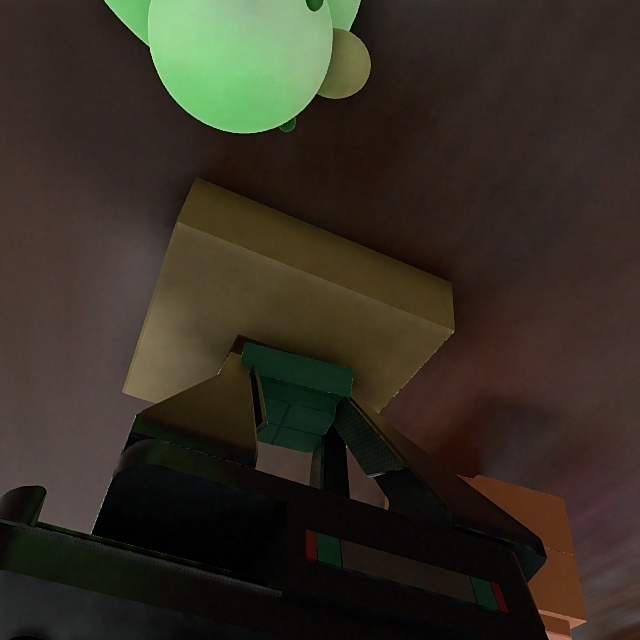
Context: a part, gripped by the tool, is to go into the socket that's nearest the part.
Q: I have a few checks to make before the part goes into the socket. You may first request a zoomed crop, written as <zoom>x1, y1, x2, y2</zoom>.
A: <zoom>130, 160, 480, 510</zoom>
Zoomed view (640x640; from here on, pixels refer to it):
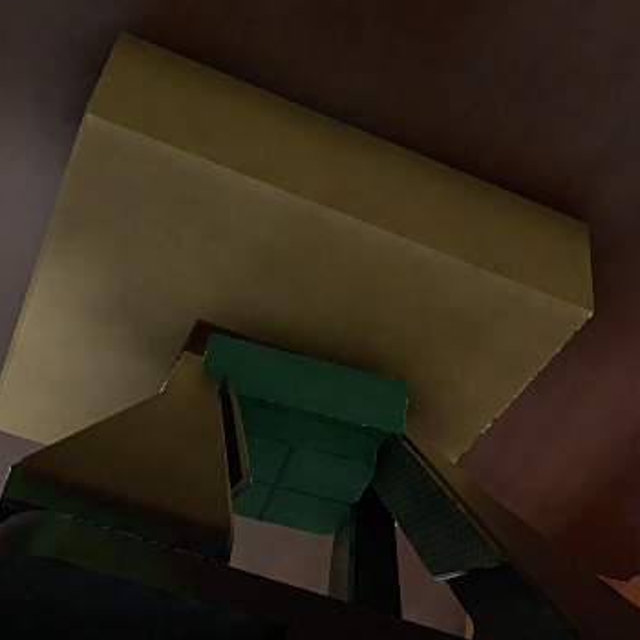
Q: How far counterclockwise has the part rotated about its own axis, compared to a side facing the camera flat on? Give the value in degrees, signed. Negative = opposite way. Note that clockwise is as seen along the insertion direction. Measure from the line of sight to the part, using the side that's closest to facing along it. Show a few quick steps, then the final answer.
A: Across its leading end, its midline runs from [195, 386] to [381, 433]
Square to the camera, that would run from [194, 392] to [383, 427]
So it's rolled about 7° clockwise
So: -7
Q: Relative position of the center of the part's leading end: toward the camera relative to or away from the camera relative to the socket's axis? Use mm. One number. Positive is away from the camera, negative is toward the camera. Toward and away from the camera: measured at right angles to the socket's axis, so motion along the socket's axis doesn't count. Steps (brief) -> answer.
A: Leading end at [289, 410], socket at [267, 419]
Gap along the axis ≈ 2.0 mm
Pushed straight in, it lands at [290, 400]
Its miss has a component of 22.7 px toward the camera
Scale that way ≈ 3.65 px/mm
Offset = 22.7 / 3.65 = 6.2 mm
So: -6.2
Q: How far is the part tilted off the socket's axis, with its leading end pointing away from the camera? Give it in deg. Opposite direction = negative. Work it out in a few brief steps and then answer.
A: If it were straight, the part would be seen about 53° from end-on
It's seen about 58° from end-on
Its back end leans 58 - 53 = 5° away from the camera, so its leading end points toward the camera
So: -5
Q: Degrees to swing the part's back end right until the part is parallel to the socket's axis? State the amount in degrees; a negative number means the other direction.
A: 0
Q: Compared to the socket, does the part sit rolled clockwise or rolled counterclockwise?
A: Counterclockwise
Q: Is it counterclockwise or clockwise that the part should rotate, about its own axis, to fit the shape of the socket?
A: Clockwise
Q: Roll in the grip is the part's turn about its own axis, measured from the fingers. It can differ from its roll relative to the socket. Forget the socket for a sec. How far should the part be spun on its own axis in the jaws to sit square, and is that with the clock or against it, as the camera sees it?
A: 8 degrees with the clock
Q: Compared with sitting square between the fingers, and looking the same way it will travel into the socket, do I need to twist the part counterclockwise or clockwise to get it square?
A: clockwise
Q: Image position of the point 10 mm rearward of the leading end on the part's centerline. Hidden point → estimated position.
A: [279, 463]
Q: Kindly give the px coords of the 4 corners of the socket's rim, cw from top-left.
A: [197, 318], [412, 395], [325, 504], [134, 441]
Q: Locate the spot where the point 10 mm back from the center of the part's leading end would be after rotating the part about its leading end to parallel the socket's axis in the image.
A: [280, 460]
